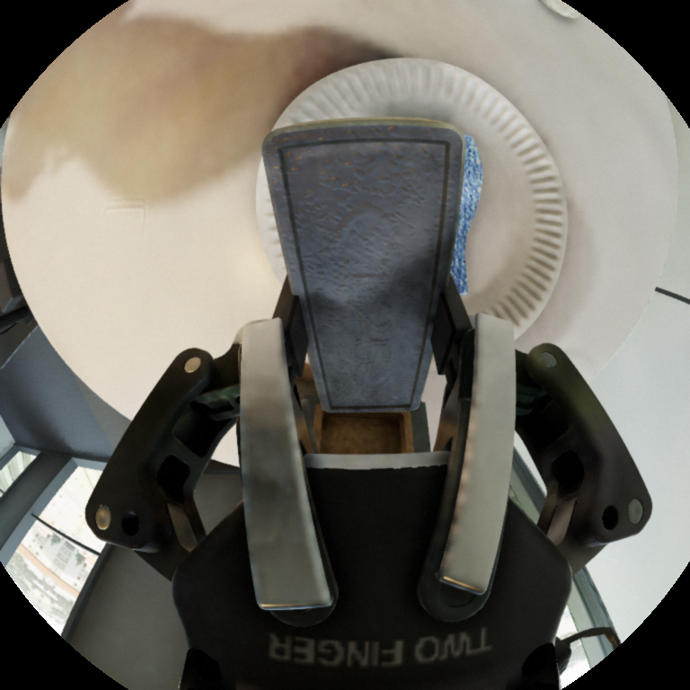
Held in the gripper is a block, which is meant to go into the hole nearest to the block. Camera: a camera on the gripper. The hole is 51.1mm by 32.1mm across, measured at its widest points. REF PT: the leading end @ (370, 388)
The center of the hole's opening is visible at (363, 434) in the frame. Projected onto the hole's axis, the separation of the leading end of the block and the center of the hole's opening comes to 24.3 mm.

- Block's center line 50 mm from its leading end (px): (369, 321)
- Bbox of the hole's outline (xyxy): [318, 407, 407, 461]
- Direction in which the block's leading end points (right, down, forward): [0.07, 0.67, 0.74]
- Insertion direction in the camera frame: [-0.09, 0.64, 0.76]
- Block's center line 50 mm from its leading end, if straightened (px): (389, 325)
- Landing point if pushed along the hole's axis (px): (363, 408)

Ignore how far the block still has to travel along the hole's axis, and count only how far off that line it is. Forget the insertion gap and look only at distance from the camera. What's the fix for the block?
Move it toward the camera.

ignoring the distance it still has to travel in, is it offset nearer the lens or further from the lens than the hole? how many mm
further from the lens, 16.6 mm

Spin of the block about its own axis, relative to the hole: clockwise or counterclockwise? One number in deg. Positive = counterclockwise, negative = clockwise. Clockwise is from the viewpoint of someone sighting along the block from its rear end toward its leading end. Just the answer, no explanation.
0.5

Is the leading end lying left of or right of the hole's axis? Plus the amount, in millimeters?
Left, 5.6 mm

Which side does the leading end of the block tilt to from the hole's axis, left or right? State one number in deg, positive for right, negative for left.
9.6

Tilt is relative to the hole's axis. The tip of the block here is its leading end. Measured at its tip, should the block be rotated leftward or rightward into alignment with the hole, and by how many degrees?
Leftward, 9.6°
